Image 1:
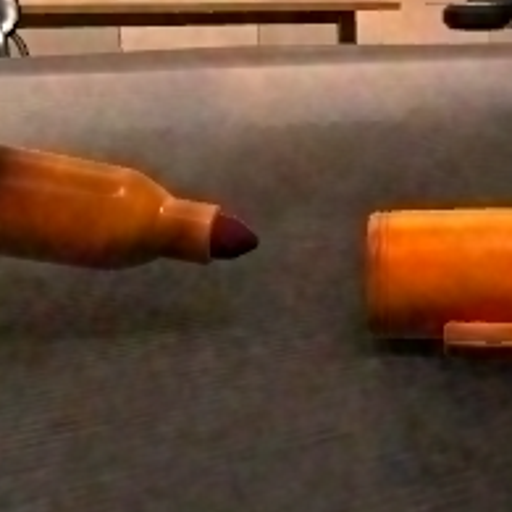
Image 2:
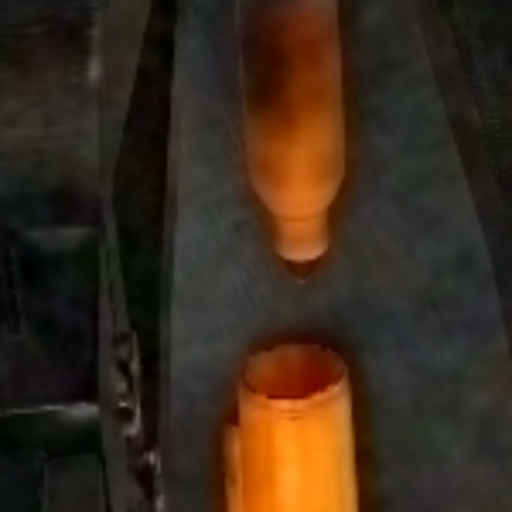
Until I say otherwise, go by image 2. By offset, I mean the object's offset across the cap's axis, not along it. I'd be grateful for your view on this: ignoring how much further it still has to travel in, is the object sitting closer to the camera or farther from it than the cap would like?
closer
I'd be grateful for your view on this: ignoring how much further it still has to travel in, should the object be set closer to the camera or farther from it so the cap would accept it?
farther
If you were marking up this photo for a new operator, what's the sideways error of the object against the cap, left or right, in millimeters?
Right, 2.0 mm
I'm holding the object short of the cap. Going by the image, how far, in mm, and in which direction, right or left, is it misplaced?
2.0 mm, right
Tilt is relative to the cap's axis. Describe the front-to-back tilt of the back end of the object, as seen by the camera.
Leaning toward the camera
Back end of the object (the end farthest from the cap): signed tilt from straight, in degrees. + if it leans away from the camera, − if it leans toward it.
-11°
